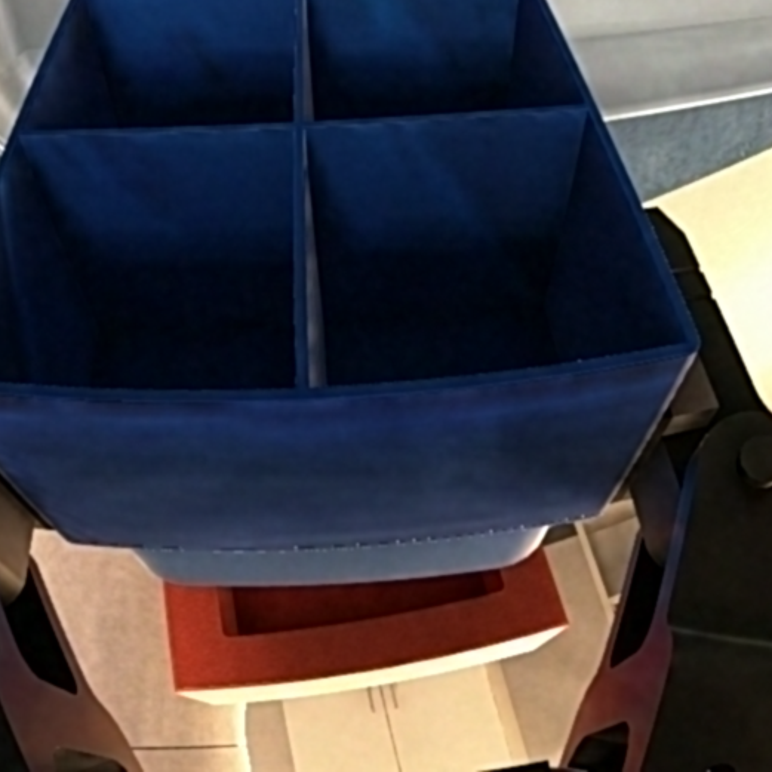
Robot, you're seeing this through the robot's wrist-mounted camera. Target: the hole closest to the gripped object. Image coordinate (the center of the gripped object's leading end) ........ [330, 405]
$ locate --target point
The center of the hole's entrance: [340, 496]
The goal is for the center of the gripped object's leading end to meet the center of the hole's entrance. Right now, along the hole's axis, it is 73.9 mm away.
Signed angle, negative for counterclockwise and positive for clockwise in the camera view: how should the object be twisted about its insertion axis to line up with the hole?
-6°
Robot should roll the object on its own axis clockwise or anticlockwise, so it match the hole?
anticlockwise
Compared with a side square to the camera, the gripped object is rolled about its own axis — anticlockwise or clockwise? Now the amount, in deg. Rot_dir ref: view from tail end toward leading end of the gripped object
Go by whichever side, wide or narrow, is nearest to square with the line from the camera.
clockwise, 4 deg
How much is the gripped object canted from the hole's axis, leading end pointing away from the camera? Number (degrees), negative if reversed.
-4
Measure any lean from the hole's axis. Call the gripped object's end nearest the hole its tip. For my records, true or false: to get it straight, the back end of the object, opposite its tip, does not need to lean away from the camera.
True
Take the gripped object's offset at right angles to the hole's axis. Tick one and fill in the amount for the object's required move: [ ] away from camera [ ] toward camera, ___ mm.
Away from camera, 9 mm
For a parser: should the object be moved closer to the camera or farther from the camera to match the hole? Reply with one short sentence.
It should be moved farther from the camera.
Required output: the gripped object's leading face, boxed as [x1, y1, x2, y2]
[128, 250, 557, 582]
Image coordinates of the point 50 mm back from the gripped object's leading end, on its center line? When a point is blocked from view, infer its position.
[305, 188]
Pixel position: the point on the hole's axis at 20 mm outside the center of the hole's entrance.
[336, 469]
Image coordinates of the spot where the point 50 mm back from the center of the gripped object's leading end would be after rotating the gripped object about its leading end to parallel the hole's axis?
[309, 210]
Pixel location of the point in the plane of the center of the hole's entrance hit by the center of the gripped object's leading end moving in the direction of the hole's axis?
[345, 528]
